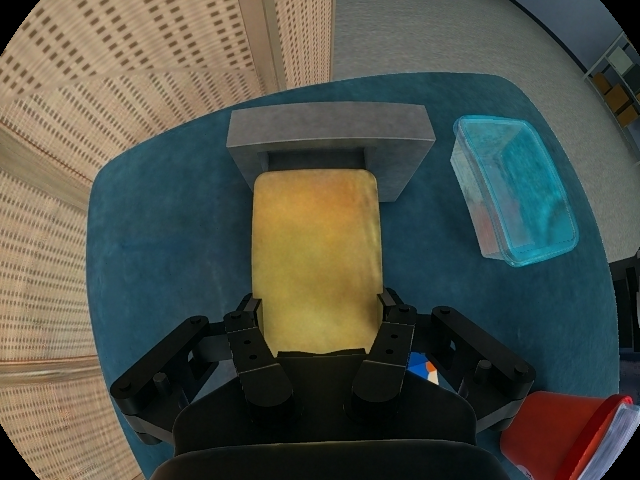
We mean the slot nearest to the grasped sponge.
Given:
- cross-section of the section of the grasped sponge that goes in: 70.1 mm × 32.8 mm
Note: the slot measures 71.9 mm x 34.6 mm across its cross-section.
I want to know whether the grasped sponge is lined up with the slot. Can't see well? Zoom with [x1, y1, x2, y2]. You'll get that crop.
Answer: [150, 90, 470, 410]
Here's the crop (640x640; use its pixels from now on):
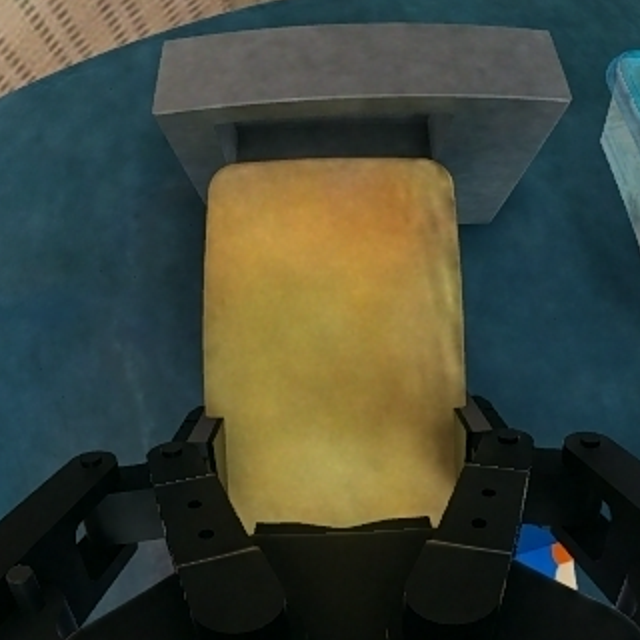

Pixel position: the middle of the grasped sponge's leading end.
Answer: (328, 178)

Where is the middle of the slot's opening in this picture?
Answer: (333, 145)

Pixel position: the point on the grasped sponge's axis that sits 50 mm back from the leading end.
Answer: (334, 339)

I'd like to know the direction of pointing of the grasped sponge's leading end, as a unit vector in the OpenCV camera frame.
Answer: [-0.04, -0.99, 0.15]

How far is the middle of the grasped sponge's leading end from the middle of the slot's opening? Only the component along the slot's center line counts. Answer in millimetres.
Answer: 11.6 mm

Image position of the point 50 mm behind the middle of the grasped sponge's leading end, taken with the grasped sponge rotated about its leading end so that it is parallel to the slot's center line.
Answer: (336, 337)

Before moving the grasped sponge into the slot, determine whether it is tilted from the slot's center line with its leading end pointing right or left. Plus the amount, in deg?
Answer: Right, 1°

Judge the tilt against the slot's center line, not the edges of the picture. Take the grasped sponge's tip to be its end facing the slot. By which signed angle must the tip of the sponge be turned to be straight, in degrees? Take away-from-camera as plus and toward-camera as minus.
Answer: +5°

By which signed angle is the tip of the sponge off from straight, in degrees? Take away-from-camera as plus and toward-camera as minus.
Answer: -5°

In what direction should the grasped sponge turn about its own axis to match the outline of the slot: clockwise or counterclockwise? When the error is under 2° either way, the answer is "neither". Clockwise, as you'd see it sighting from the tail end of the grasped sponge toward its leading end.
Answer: neither

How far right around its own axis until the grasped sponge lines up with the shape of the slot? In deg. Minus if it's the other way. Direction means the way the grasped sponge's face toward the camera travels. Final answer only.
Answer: 0

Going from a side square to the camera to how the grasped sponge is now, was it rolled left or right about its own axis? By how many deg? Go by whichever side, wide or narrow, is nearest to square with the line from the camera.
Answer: 0°

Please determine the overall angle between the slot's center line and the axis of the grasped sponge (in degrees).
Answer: 5°
